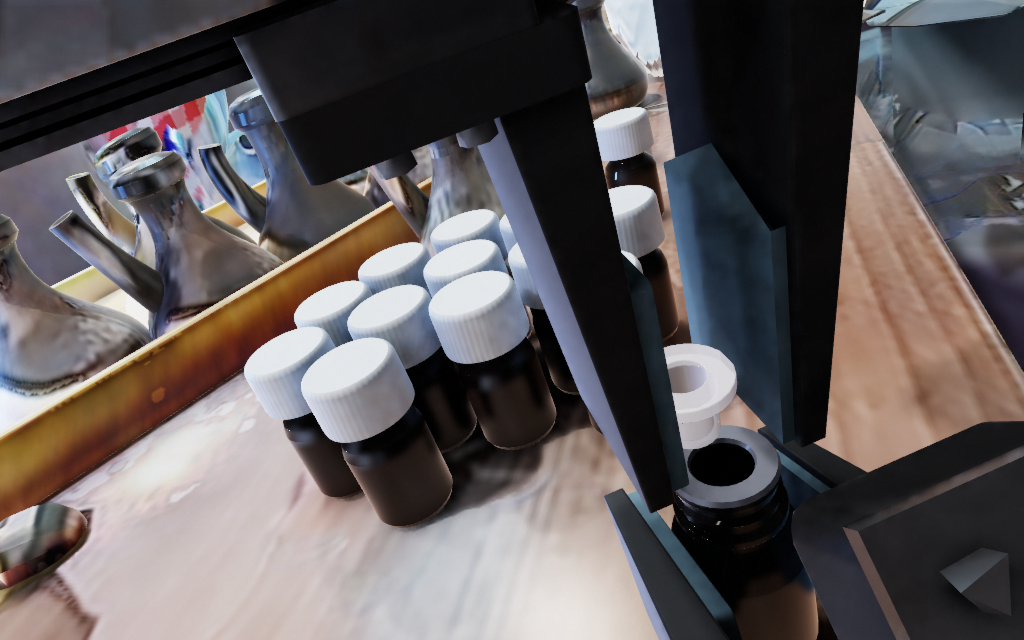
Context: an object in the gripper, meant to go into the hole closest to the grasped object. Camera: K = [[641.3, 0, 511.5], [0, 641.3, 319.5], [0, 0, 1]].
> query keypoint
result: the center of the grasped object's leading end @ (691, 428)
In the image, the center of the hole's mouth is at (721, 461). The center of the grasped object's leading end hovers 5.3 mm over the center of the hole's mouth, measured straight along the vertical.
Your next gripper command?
Tilt the object's upper end 4.9° further from the camera, pivoting on its bottom. Move the object 4 mm to the right and 4 mm nearer to the camera. Then slide it straight in.
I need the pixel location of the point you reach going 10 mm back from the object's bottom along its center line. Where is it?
(683, 386)
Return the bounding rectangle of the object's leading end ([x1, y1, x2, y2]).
[662, 407, 721, 450]
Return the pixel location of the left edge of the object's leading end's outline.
(662, 432)
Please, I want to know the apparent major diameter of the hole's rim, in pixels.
66 px
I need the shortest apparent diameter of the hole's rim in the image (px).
45 px
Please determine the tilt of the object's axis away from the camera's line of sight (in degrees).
43.6°
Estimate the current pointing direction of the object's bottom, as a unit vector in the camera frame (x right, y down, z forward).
[0.28, 0.79, 0.55]
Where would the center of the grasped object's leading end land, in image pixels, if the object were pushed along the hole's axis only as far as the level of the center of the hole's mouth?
(696, 450)
